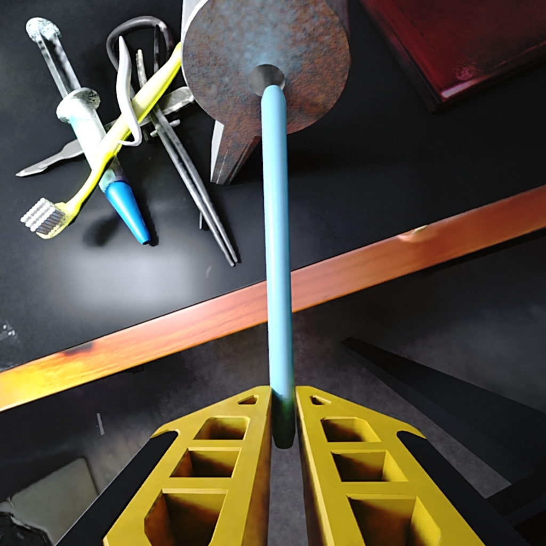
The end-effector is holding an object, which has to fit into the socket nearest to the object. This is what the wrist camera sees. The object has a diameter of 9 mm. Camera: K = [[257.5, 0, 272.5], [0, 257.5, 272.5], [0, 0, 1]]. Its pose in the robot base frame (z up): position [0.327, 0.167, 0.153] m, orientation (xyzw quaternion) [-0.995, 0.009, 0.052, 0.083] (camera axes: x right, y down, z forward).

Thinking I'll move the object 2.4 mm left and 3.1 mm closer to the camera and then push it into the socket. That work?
No. Tilt the object's back end 4 degrees closer to the camera, pivoting on its leading end. Then make that move, and guide it straight in.
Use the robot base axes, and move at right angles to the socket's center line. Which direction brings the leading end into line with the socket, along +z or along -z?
+z
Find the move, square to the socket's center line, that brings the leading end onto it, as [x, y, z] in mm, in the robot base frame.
[-2.1, 0.0, 3.4]
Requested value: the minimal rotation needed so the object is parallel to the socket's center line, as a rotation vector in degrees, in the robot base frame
[-4, 0, -1]
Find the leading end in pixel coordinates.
[273, 92]
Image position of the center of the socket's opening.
[266, 81]
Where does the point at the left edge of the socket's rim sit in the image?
[248, 81]
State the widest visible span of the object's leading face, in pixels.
21 px
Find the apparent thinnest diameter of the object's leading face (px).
16 px
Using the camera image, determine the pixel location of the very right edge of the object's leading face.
[283, 92]
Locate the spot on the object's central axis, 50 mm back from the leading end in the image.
[277, 222]
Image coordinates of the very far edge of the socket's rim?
[267, 97]
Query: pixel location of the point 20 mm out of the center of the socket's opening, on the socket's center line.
[267, 130]
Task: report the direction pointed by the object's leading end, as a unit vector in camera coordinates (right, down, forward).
[-0.03, -0.99, 0.10]
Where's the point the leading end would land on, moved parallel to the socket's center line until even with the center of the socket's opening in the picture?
[273, 89]
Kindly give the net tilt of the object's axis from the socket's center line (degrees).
4 degrees
